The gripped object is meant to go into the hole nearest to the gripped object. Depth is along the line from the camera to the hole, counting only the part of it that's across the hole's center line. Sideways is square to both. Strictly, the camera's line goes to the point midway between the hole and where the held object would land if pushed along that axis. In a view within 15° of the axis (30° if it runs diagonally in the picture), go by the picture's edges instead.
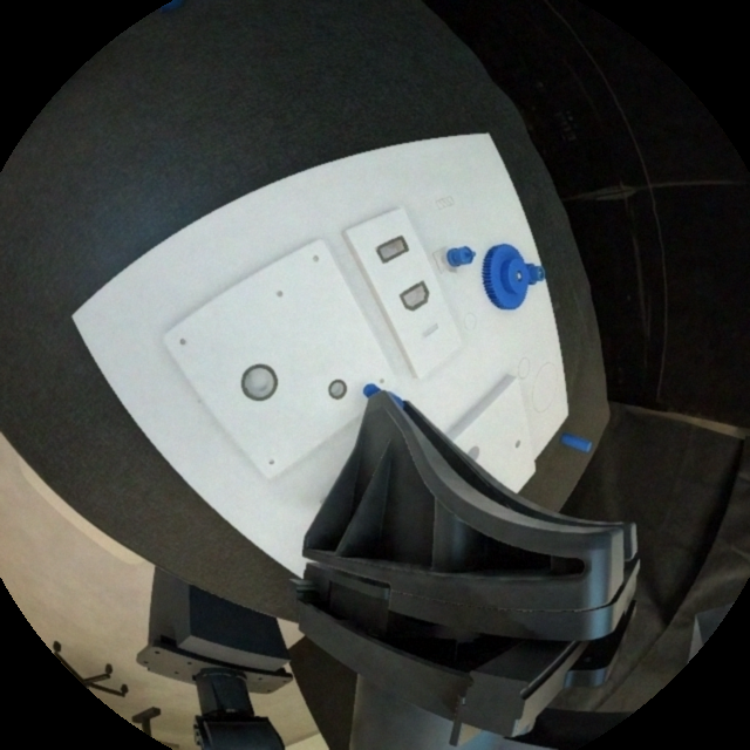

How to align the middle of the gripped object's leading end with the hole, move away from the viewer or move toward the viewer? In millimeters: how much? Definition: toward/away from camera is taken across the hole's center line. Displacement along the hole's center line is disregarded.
toward, 5.3 mm
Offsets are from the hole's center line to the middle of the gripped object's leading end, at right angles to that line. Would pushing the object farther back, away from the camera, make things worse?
Yes
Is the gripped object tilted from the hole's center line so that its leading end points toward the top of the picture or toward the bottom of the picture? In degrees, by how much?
Unclear from this view: somewhere between 14 deg up and 15 deg down. I'd look again from closer, or from another side.
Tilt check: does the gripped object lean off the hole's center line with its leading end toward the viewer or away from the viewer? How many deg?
Unclear from this view: somewhere between 19 deg toward and 13 deg away. I'd look again from closer, or from another side.
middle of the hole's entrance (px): (337, 389)
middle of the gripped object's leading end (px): (369, 390)
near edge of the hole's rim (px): (332, 386)
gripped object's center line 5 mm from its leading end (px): (373, 393)
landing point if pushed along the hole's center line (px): (351, 380)
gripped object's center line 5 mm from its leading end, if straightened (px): (373, 392)
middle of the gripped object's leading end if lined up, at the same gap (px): (354, 400)
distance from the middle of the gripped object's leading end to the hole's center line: 10.6 mm
